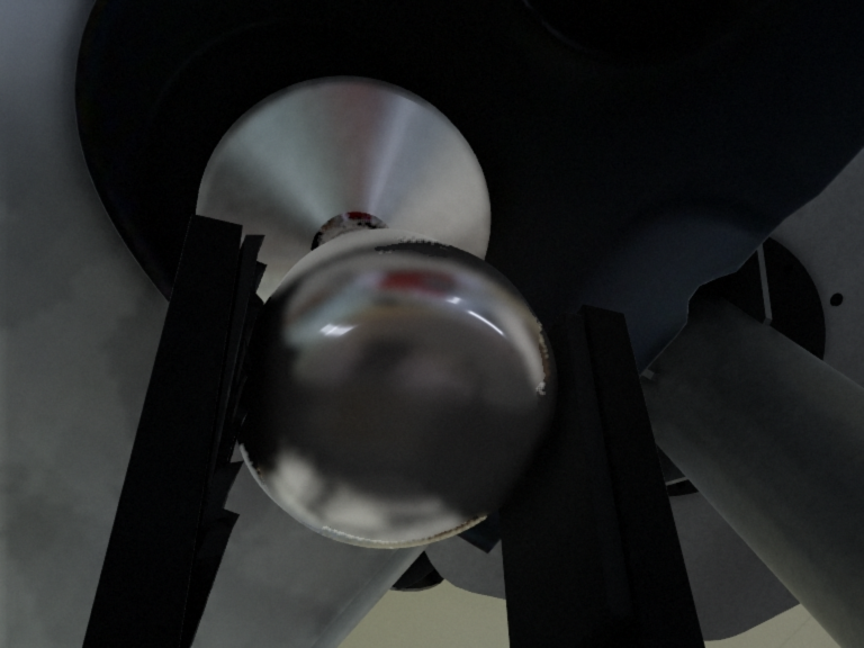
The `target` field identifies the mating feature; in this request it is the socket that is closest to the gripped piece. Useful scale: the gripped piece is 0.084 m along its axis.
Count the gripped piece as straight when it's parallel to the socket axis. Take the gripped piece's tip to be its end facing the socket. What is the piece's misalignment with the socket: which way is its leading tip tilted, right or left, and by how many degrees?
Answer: Right, 2 degrees
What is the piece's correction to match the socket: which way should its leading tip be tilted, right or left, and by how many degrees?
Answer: Left, 2 degrees
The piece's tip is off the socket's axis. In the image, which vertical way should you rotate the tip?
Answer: Down
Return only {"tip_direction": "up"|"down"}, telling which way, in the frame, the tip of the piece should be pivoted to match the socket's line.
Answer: {"tip_direction": "down"}
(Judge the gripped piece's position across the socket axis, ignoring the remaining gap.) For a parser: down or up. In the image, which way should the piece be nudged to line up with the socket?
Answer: up
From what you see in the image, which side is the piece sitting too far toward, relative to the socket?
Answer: The right
